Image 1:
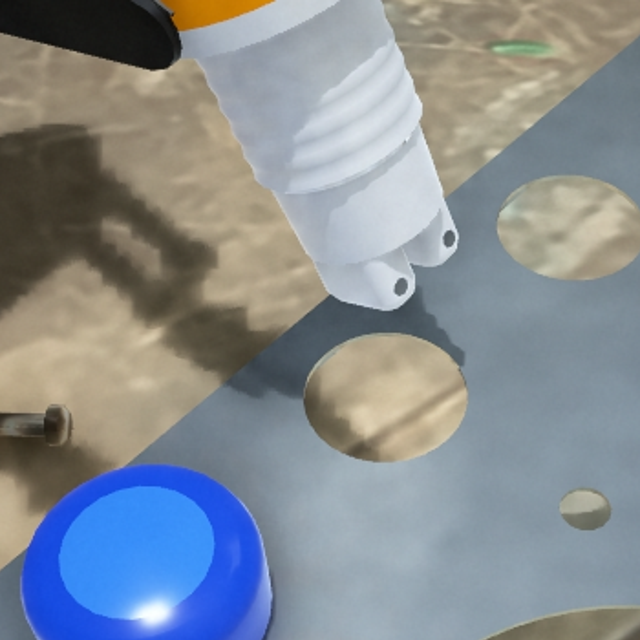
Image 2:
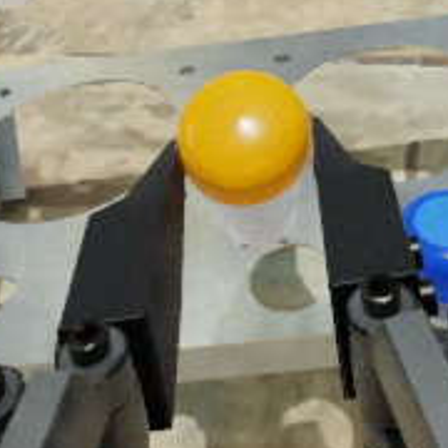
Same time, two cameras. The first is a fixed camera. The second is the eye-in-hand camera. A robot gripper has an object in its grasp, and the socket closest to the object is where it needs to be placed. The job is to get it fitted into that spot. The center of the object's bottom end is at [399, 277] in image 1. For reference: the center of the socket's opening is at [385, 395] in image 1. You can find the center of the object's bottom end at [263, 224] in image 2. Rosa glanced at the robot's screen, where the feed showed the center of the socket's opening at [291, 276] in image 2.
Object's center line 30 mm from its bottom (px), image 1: [299, 55]
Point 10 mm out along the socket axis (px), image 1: [383, 345]
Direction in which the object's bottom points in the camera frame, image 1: [0.36, 0.71, 0.60]
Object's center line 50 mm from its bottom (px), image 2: [240, 120]
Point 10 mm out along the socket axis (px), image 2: [285, 245]
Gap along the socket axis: 18.3 mm
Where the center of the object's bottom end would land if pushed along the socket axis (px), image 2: [274, 281]
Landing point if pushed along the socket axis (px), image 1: [401, 372]

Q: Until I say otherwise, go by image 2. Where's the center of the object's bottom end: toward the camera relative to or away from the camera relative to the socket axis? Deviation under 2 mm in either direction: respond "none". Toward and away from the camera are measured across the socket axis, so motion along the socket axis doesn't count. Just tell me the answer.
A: none

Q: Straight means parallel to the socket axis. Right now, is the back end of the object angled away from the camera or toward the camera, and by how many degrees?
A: Toward the camera, 24 degrees

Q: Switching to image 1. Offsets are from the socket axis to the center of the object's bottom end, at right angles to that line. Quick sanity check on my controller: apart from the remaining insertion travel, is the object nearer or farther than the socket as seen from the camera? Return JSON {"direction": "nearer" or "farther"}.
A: {"direction": "farther"}

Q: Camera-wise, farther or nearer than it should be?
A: Farther
